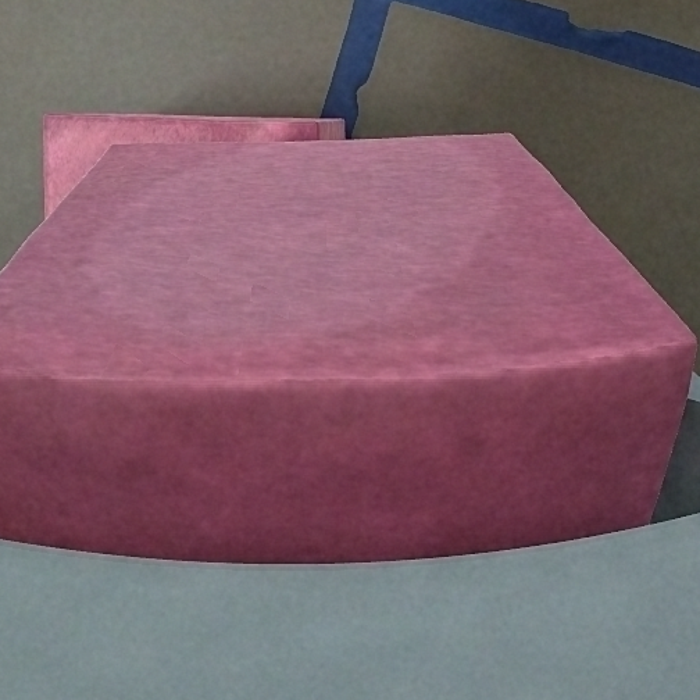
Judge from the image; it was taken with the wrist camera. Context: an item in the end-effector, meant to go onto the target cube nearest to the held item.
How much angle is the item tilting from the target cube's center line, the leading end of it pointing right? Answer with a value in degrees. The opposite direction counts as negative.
-7.6
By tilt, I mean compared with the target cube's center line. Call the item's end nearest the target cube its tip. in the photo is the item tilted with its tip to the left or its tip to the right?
left
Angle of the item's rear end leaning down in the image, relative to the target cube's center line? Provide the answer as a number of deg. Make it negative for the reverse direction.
+13.7
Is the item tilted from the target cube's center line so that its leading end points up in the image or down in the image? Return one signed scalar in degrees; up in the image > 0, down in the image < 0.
+13.7
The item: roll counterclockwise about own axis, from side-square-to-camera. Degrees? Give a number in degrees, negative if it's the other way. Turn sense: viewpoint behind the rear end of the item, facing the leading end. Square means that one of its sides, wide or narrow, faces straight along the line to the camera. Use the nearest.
+1.6
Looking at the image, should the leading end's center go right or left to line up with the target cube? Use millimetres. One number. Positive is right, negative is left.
-32.9
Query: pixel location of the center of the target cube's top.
[172, 262]
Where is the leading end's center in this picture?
[314, 318]
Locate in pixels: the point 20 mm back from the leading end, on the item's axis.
[314, 393]
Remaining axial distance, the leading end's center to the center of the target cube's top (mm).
29.2 mm
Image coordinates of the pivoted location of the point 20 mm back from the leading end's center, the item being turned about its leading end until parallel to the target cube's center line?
[292, 361]
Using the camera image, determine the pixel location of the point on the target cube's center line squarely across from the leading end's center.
[115, 297]
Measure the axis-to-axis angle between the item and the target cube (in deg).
15.7
